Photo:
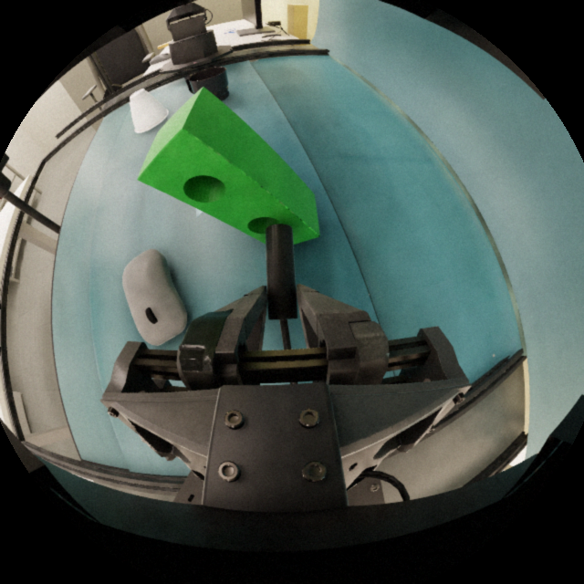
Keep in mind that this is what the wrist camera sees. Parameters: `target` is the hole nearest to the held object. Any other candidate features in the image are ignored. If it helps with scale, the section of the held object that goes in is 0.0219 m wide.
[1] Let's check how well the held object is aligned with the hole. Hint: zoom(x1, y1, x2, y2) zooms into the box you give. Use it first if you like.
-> zoom(190, 180, 340, 330)
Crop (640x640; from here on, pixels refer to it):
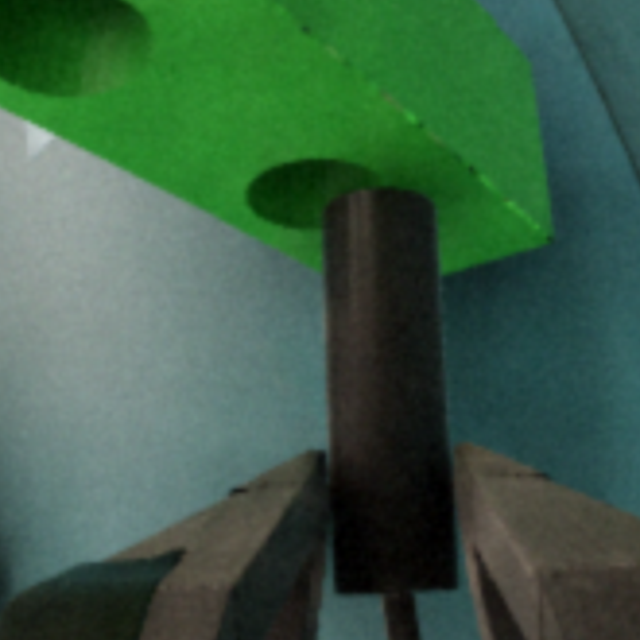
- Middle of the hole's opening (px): (317, 196)
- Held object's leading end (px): (378, 209)
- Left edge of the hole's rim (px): (245, 200)
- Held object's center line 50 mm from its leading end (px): (390, 469)
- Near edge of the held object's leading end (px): (380, 185)
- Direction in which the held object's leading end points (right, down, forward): [-0.06, -0.99, 0.13]
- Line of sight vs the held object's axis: 66°
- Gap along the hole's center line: 4.0 mm
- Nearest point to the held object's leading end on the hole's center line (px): (317, 214)
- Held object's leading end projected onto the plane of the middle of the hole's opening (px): (378, 191)
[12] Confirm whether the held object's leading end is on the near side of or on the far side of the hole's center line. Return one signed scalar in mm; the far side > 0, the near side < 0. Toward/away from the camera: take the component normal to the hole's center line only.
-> -1.0
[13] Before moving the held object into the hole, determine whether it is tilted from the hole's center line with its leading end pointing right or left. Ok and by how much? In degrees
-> 0°
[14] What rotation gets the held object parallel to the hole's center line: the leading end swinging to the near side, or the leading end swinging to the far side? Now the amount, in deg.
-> Far side, 5°
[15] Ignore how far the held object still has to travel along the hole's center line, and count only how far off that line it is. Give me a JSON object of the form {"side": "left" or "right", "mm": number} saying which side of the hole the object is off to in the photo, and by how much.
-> {"side": "right", "mm": 11.7}
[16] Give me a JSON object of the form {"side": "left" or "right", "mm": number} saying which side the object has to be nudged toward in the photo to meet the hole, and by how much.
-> {"side": "left", "mm": 11.7}
